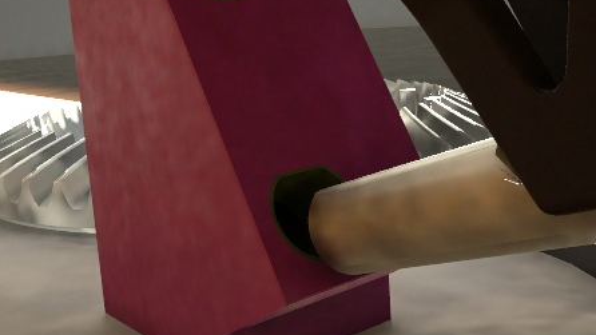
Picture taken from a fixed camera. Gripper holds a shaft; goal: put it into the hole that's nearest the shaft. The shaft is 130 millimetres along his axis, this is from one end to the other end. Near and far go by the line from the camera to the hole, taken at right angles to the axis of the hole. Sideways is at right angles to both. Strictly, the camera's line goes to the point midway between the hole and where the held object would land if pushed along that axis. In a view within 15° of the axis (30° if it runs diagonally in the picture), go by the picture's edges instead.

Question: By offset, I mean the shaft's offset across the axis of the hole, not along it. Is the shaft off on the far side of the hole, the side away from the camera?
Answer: Yes

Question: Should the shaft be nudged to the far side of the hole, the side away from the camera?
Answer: No

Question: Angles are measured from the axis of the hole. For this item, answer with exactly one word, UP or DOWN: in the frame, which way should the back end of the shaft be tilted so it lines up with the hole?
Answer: UP

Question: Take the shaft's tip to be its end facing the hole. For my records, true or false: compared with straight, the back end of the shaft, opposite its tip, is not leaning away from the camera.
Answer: True

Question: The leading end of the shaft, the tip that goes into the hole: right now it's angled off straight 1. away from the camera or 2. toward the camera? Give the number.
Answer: 1

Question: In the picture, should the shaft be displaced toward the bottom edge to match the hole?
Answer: No

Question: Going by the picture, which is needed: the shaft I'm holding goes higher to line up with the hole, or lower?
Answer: higher

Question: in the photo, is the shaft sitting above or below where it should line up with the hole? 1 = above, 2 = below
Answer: 2
